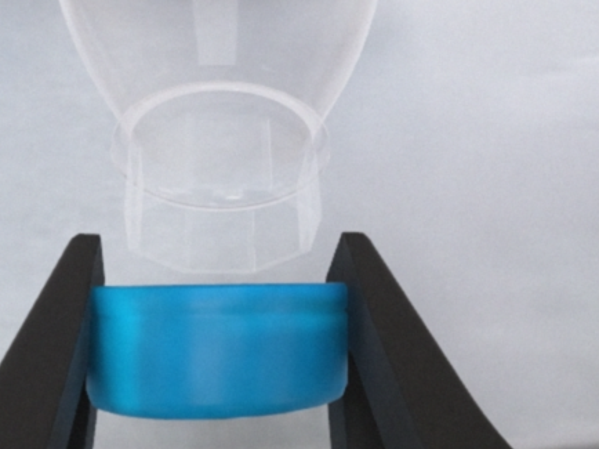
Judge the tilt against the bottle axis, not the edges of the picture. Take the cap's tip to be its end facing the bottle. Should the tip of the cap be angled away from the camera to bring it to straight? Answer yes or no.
yes
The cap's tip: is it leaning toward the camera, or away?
toward
